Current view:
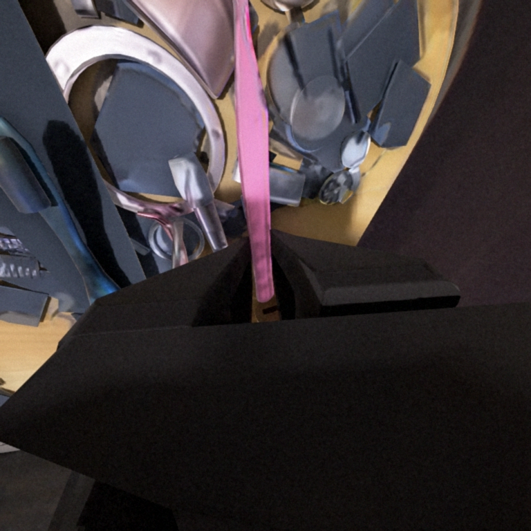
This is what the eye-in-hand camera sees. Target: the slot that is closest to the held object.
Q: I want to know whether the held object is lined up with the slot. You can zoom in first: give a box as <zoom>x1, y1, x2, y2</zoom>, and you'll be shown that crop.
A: <zoom>200, 250, 300, 350</zoom>
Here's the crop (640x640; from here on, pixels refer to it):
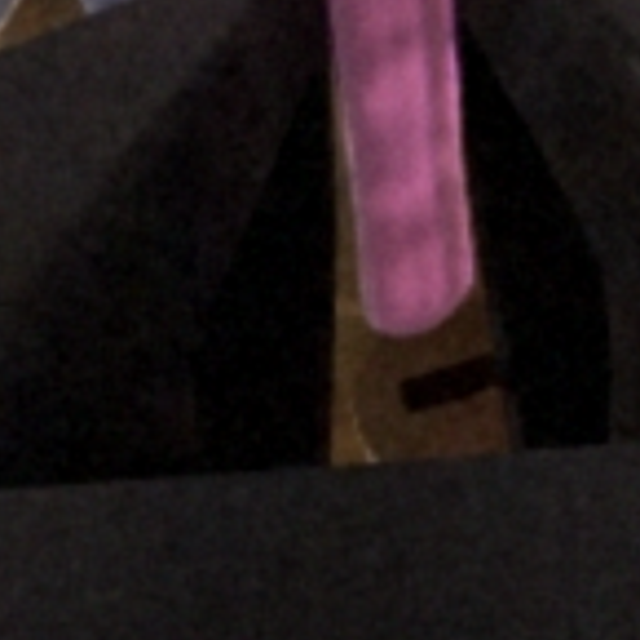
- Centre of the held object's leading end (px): (417, 325)
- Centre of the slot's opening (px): (456, 381)
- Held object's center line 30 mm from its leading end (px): (402, 95)
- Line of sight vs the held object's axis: 41°
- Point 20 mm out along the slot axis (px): (409, 252)
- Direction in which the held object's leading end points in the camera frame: [0.04, 0.77, 0.63]
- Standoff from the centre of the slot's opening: 9.8 mm
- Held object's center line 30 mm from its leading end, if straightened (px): (333, 100)
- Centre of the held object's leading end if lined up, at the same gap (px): (434, 321)
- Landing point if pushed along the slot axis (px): (439, 385)

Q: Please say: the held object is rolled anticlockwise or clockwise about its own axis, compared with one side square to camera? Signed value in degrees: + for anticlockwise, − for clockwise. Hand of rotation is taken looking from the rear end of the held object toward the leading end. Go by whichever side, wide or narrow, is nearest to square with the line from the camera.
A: 22

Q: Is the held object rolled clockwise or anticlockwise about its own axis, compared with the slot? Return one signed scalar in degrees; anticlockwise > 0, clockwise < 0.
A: 13

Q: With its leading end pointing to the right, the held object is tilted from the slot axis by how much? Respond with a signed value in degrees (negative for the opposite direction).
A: -11

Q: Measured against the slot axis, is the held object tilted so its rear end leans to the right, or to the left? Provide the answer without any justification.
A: Right

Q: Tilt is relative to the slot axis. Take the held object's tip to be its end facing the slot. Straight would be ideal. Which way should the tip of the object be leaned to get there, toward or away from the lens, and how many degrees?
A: Toward the lens, 4°

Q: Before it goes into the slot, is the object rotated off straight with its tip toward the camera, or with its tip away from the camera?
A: It's rotated with its tip away from the camera.
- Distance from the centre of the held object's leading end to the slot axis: 1.8 mm
